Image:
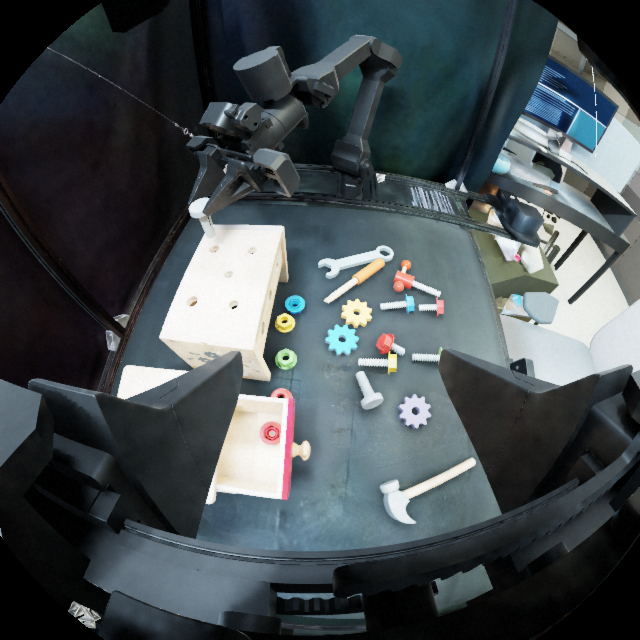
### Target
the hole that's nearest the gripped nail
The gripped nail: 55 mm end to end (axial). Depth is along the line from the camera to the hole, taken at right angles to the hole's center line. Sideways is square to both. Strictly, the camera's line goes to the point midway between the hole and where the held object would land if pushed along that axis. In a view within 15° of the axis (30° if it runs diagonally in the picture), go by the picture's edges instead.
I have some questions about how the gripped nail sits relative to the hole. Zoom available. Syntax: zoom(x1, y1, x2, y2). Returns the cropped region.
zoom(170, 190, 270, 290)
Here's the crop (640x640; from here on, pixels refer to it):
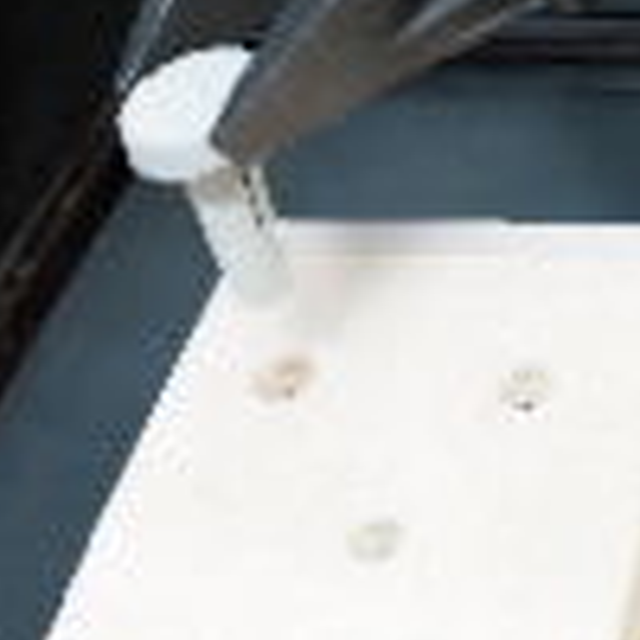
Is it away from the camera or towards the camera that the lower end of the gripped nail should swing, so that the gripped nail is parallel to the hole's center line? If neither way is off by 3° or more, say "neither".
neither
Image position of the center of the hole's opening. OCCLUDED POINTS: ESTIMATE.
[282, 376]
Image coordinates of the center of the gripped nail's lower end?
[264, 288]
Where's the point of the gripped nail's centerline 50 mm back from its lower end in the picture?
[199, 111]
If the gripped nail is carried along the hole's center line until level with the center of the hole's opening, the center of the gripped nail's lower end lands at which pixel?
[292, 369]
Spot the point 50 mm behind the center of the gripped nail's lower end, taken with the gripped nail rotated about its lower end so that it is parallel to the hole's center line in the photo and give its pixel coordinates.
[204, 109]
